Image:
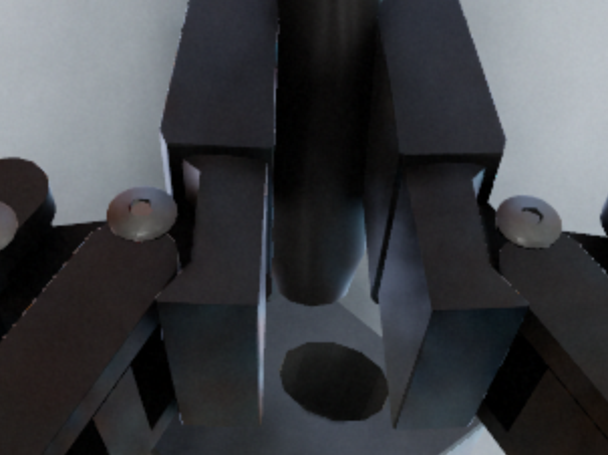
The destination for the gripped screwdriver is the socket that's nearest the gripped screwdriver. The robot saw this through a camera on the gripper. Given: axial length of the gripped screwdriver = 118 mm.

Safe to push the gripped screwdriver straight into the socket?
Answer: Not yet. Swing the gripped screwdriver's tail end 10° right and 7° away from the camera, pivoting on its leading end. Shift the gripped screwdriver 5.6 mm right. Then guide it straight in.

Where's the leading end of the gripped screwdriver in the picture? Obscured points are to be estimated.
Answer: [311, 287]

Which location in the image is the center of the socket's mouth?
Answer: [334, 379]

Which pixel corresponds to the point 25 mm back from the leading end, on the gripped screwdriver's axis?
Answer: [324, 73]

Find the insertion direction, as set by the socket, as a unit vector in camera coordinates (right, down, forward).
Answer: [-0.25, 0.91, 0.33]

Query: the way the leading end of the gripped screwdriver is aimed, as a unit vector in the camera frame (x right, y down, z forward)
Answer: [-0.06, 0.91, 0.42]

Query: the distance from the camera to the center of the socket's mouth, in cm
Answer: 8.8 cm

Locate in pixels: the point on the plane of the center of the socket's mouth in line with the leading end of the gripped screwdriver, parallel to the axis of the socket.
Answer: [288, 361]
